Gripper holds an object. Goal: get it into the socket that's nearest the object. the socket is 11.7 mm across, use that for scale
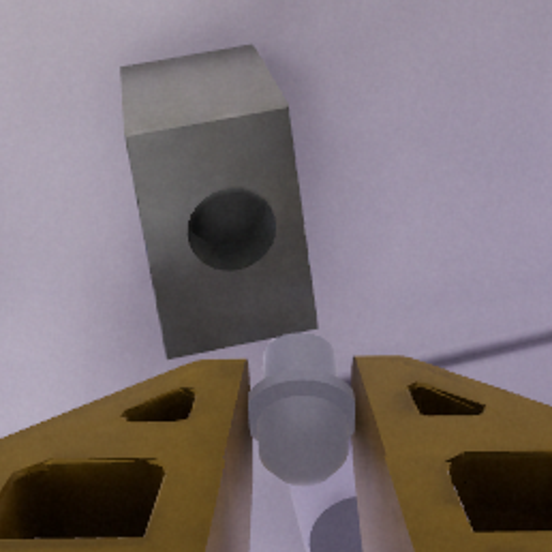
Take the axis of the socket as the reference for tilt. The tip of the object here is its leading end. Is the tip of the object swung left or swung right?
It's swung right.
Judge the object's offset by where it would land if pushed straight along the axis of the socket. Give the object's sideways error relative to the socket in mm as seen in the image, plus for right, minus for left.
+2.9 mm
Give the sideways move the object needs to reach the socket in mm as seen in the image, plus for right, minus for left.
-2.9 mm
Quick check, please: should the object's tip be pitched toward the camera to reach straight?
No
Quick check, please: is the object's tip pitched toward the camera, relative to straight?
Yes
